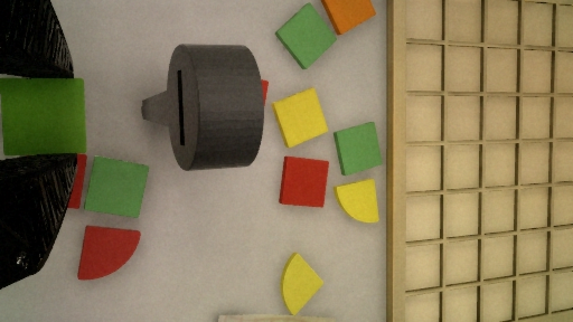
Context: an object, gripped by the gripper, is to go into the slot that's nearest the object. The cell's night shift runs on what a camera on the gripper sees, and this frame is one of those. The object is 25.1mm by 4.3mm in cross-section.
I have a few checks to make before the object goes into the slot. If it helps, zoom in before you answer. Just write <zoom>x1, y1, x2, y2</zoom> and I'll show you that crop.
<zoom>0, 0, 300, 300</zoom>
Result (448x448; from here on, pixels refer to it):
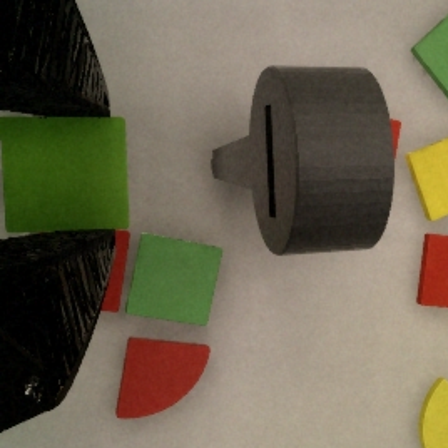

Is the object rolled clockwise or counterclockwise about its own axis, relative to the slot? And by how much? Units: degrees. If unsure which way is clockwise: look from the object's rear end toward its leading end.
clockwise, 1 deg

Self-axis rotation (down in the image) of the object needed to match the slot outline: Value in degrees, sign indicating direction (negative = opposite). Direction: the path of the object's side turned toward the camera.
-1

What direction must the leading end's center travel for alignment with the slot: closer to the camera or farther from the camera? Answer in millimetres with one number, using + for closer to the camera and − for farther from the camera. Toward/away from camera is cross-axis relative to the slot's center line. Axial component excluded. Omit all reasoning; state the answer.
1.5

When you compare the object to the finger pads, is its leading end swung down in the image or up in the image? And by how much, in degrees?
0 deg

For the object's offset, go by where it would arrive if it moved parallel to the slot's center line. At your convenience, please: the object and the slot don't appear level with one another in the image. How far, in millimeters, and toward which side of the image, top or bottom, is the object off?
Toward the bottom, 1.7 mm

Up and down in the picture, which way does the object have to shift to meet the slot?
Up

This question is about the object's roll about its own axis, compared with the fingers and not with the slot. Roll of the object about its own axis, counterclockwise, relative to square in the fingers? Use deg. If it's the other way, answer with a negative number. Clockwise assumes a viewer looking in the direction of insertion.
-1

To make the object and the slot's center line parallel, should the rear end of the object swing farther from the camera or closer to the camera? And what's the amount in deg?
closer, 7 deg

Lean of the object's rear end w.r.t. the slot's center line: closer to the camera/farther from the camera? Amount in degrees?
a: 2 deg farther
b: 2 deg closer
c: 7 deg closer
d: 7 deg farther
d
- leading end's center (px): (127, 173)
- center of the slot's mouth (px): (270, 161)
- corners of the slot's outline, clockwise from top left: (264, 106), (270, 104), (275, 218), (269, 217)
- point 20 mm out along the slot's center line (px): (184, 163)
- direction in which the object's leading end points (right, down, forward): [0.95, -0.04, 0.29]
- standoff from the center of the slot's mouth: 32.4 mm
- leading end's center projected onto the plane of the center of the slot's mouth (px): (269, 169)
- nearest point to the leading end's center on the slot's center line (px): (127, 165)
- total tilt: 7 deg
